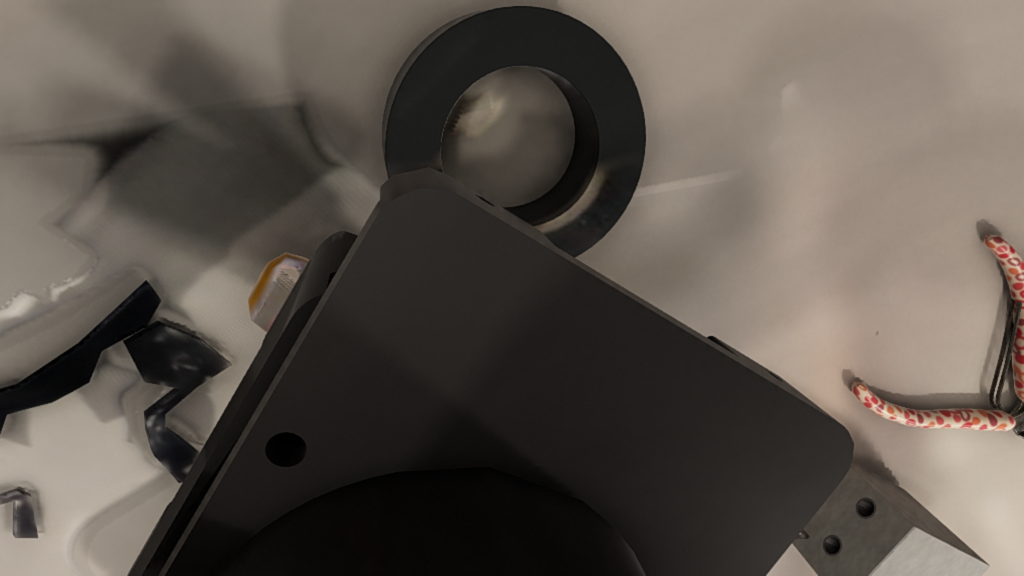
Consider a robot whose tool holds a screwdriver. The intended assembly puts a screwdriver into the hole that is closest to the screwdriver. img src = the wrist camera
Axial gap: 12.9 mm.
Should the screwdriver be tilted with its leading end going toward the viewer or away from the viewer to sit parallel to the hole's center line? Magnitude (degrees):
0 deg
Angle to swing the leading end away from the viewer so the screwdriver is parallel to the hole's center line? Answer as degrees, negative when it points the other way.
0
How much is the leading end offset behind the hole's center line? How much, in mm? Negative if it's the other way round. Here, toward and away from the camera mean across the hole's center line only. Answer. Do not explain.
0.1
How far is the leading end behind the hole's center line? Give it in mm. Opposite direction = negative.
0.1
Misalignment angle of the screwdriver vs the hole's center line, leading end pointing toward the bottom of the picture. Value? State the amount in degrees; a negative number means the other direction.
0
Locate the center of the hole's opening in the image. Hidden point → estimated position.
(832, 545)
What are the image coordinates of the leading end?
(808, 536)
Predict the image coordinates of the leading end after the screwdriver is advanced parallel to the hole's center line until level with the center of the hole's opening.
(831, 547)
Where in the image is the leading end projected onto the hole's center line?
(809, 534)
